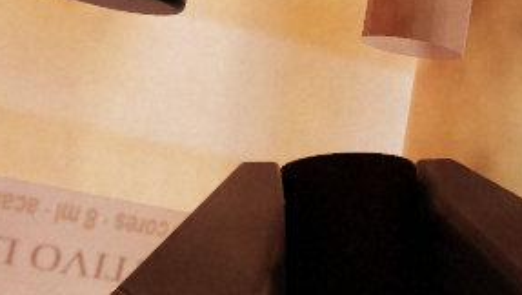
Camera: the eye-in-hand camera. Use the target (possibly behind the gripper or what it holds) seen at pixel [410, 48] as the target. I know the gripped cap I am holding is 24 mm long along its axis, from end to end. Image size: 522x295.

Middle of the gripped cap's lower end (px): (346, 166)
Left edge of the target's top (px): (359, 39)
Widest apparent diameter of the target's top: 105 px
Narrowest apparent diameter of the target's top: 17 px
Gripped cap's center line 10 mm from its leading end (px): (352, 264)
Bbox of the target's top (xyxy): [359, 35, 462, 60]
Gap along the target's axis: 13 mm
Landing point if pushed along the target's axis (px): (367, 44)

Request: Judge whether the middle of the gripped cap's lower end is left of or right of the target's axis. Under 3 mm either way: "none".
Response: Left

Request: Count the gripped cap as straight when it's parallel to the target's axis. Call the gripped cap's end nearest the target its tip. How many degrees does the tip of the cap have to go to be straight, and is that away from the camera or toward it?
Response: 10°, toward the camera

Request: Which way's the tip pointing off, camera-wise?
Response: Away from the camera.

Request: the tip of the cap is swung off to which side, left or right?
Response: left

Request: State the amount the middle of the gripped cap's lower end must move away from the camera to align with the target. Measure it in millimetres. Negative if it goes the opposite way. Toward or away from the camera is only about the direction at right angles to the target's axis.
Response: -2

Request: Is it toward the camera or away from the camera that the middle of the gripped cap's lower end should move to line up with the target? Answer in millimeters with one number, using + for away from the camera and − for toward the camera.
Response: -2
